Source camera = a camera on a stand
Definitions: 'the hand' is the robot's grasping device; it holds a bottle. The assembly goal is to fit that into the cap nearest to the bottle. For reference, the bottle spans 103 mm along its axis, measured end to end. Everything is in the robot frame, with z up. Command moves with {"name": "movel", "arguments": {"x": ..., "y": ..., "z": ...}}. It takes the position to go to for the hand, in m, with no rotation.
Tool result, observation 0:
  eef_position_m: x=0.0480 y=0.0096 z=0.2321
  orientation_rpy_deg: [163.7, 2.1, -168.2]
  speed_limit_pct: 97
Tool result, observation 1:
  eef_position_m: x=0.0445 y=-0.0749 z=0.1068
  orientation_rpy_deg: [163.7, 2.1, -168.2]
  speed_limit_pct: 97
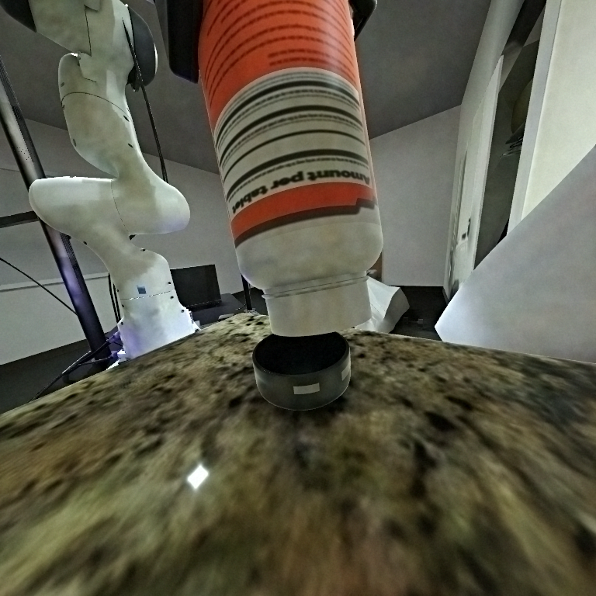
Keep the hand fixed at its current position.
{"name": "movel", "arguments": {"x": 0.0445, "y": -0.0749, "z": 0.1068}}
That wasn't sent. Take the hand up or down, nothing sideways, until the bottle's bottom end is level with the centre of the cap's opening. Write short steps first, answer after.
Now at x=0.0445 y=-0.0749 z=0.1068
Move by x=0.0000 y=0.0000 z=-0.0120
x: 0.0445 + 0.0000 = 0.0445
y: -0.0749 + 0.0000 = -0.0749
z: 0.1068 - 0.0120 = 0.0948
So: {"name": "movel", "arguments": {"x": 0.0445, "y": -0.0749, "z": 0.0948}}
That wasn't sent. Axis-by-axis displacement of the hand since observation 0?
x=-0.0035 y=-0.0845 z=-0.1253
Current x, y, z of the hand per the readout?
x=0.0445 y=-0.0749 z=0.1068
